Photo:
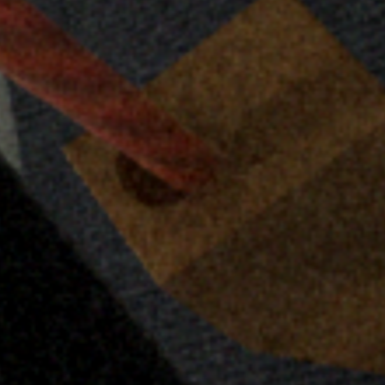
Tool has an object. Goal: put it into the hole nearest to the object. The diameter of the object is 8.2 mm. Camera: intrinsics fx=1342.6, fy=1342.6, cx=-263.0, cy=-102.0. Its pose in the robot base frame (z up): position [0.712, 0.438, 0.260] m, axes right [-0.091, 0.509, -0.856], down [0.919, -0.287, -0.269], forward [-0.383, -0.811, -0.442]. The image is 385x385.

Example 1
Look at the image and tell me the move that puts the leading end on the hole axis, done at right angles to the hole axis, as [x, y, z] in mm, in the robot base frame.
[-1.2, -5.2, 2.4]

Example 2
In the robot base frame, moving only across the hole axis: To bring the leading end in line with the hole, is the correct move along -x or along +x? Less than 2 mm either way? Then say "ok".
ok

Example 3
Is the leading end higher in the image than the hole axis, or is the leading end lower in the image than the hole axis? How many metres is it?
0.0021 m lower

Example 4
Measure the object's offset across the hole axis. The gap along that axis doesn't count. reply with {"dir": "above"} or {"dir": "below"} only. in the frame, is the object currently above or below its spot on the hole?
{"dir": "below"}

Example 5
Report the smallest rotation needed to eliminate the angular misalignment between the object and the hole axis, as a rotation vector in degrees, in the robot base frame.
[2, -5, 3]

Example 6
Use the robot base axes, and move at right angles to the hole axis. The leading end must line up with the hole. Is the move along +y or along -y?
-y

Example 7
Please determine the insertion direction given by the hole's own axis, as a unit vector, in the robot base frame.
[0.07, -0.43, -0.90]

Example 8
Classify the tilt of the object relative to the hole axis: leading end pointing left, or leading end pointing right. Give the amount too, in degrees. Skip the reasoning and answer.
1.1 degrees left

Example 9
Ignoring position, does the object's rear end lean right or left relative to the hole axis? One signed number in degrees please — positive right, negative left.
1.1

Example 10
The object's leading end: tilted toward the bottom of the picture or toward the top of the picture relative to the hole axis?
Up

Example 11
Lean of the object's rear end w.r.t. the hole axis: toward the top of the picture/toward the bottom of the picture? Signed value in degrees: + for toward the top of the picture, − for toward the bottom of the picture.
-6.0

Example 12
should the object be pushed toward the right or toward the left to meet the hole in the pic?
toward the left

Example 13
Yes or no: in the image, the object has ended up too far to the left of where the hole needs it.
No

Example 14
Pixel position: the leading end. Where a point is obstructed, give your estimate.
[190, 165]

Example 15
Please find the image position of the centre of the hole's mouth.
[159, 164]

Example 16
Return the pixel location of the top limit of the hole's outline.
[152, 123]

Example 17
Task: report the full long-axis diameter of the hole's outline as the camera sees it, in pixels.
88

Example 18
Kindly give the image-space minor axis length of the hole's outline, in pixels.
84

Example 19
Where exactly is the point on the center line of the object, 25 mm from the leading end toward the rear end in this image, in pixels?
[143, 131]

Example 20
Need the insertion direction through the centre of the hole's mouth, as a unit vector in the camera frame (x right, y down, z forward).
[0.55, 0.43, 0.72]

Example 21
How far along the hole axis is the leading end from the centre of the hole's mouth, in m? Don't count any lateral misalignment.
0.0028 m

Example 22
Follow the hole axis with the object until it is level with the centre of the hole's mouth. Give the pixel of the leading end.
[195, 170]

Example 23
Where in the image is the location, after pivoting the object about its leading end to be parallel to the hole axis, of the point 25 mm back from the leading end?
[137, 114]
